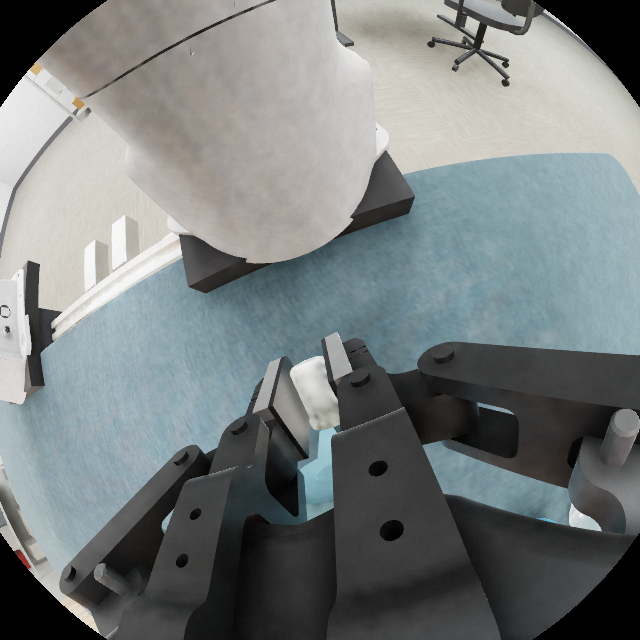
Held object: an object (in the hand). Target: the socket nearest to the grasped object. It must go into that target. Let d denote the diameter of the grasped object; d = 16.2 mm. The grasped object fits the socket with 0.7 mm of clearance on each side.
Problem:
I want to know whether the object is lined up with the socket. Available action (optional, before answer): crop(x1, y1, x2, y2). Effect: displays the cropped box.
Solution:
crop(270, 330, 460, 520)
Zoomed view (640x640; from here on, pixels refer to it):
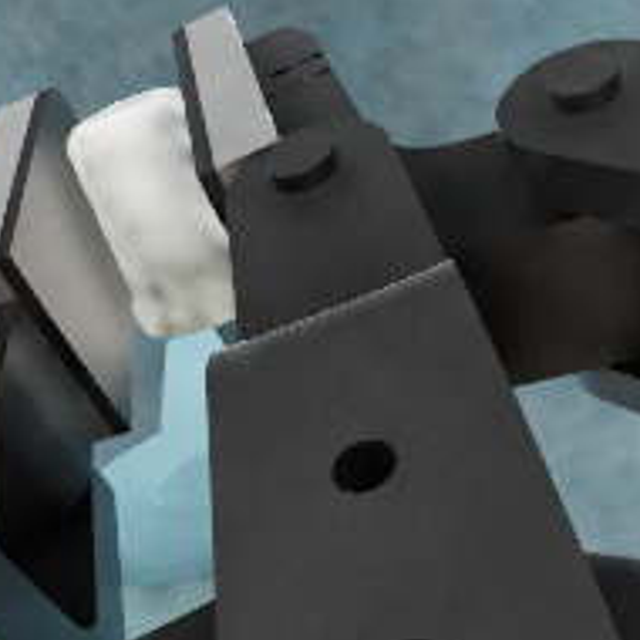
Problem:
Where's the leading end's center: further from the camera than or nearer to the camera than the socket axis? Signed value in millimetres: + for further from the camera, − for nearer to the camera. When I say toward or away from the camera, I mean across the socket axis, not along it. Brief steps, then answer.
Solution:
Leading end at [209, 297], socket at [222, 470]
Gap along the axis ≈ 23.5 mm
Pushed straight in, it lands at [291, 472]
Its miss has a component of 30.7 px nearer to the camera
Scale that way ≈ 3.23 px/mm
Offset = 30.7 / 3.23 = 9.5 mm
Answer: -9.5
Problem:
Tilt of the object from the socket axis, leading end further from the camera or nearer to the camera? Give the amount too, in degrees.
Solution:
10° further
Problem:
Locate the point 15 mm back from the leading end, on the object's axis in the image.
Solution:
[152, 178]
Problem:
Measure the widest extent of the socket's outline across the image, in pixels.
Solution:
143
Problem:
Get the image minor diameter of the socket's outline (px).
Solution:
53
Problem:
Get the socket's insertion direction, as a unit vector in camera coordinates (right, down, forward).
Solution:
[0.40, 0.90, -0.14]
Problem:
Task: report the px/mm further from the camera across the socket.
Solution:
3.0
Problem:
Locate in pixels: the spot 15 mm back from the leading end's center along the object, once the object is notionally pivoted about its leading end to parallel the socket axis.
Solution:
[154, 173]
